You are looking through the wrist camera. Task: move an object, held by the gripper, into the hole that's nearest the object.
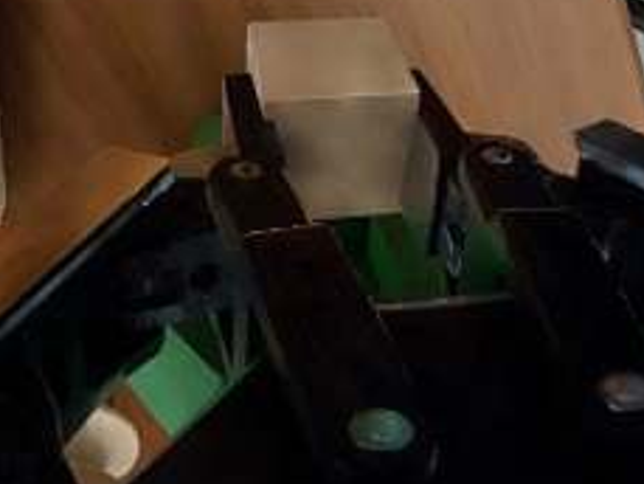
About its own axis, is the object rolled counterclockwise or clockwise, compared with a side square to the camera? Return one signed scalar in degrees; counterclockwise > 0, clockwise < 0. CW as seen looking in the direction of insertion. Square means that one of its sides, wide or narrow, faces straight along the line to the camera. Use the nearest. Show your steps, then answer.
Across its leading end, its midline runs from (251, 177) to (384, 169)
Square to the camera, that would run from (251, 167) to (386, 178)
So it's rolled about 13° counterclockwise
Final answer: 13

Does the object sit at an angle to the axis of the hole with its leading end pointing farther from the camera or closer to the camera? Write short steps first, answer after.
If it were straight, the object would be seen about 62° from end-on
It's seen about 52° from end-on
Its back end leans 62 - 52 = 10° closer to the camera, so its leading end points farther from the camera
Final answer: farther

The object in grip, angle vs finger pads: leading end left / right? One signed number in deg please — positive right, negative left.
0

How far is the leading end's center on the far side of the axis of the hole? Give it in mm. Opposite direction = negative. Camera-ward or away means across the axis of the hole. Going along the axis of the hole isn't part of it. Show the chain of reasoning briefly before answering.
Leading end at (318, 173), hole at (312, 253)
Gap along the axis ≈ 14.6 mm
Pushed straight in, it lands at (314, 233)
Its miss has a component of 20.3 px farther from the camera
Scale that way ≈ 2.57 px/mm
Offset = 20.3 / 2.57 = 7.9 mm
Final answer: 7.9

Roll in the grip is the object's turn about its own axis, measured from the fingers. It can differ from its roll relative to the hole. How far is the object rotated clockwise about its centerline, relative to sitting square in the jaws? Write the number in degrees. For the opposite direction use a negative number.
0

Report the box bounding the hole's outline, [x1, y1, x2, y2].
[228, 208, 409, 306]

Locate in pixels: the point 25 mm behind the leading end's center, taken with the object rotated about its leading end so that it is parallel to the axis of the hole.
(325, 60)
